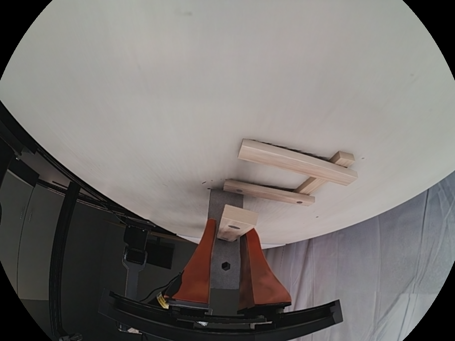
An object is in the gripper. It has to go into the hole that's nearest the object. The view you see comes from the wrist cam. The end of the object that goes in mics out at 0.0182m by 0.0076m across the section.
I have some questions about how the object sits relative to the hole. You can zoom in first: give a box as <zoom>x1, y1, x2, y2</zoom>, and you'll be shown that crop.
<zoom>160, 200, 260, 300</zoom>
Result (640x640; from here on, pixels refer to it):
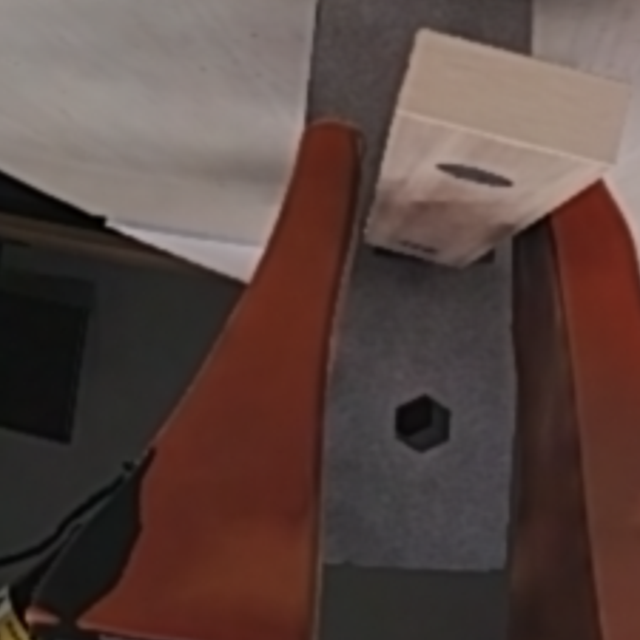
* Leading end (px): [417, 236]
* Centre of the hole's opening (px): [436, 230]
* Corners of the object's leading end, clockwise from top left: [373, 202], [472, 229], [461, 268], [362, 242]
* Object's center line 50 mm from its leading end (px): [443, 199]
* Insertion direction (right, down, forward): [-0.10, 0.46, 0.88]
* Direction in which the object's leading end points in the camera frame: [-0.08, 0.47, 0.88]

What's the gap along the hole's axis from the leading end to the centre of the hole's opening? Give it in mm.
Unclear when looking along the axis: about 0 to 8 mm. A side view would help.
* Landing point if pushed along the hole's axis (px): [415, 237]

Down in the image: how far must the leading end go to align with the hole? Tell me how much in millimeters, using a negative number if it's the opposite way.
-1.3

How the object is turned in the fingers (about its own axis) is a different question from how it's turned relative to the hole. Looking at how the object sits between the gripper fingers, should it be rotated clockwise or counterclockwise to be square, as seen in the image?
Counterclockwise

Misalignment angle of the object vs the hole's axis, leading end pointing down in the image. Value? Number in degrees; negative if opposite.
1

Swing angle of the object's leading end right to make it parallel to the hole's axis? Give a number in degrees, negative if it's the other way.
-1

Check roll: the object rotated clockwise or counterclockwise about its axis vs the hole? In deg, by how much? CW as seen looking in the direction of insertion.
Clockwise, 11°
